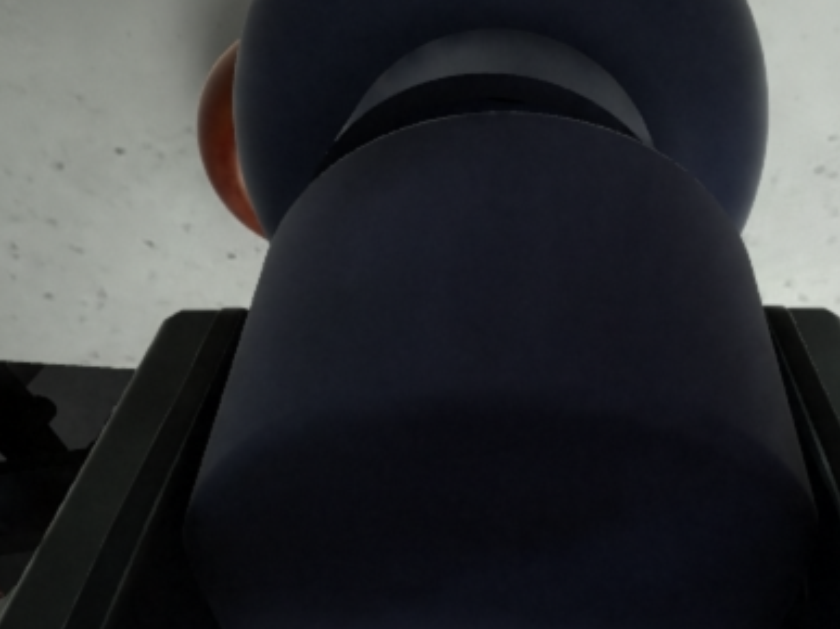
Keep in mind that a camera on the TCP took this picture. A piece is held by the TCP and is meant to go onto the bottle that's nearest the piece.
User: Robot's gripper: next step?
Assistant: Swing the piece's back end 16° toward the camera, pivoting on its leading end. Shift the piece 2 mm left and 2 mm toward the camera. Then push it straight on.
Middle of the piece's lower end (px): (510, 324)
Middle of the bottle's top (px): (493, 275)
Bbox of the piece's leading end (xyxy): [263, 105, 753, 470]
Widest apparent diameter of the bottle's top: 392 px
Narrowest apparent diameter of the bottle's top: 359 px
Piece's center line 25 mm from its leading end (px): (506, 570)
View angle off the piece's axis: 43°
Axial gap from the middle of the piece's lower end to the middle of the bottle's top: 7 mm
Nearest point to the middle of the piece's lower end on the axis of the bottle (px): (490, 306)
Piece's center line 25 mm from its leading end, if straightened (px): (504, 500)
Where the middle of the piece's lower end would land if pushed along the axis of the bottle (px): (512, 291)
